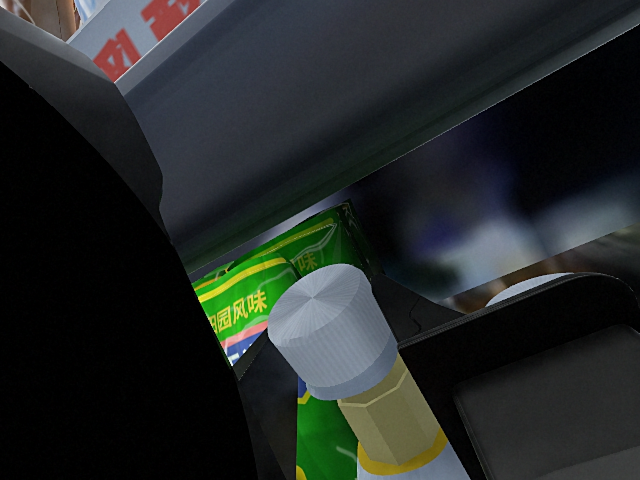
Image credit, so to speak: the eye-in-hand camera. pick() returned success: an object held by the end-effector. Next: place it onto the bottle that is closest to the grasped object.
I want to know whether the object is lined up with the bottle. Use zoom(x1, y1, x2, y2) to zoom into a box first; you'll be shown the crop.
zoom(280, 270, 470, 460)
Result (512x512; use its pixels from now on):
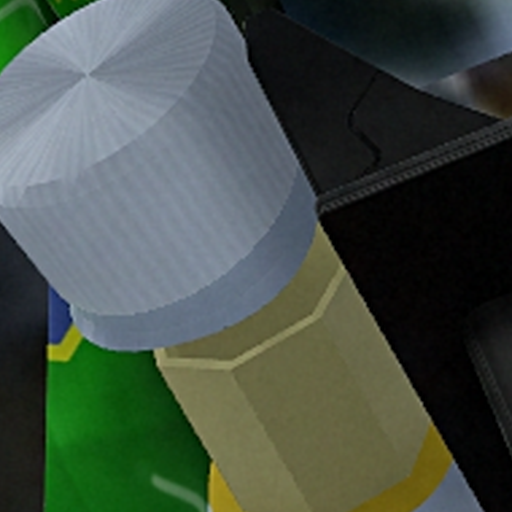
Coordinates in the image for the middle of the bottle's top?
(247, 284)
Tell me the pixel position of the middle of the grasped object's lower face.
(188, 222)
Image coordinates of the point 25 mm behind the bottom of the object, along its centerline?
(93, 83)
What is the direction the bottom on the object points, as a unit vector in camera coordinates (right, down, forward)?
[0.49, 0.79, 0.36]
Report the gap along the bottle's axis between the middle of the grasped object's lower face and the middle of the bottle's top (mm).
11 mm
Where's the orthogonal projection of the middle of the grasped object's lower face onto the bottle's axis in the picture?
(206, 213)
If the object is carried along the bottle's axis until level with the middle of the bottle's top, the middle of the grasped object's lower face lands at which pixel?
(229, 293)
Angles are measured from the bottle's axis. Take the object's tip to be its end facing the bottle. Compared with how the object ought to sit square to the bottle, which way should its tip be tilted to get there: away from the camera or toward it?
Toward it
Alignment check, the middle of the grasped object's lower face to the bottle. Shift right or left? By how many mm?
right, 3 mm
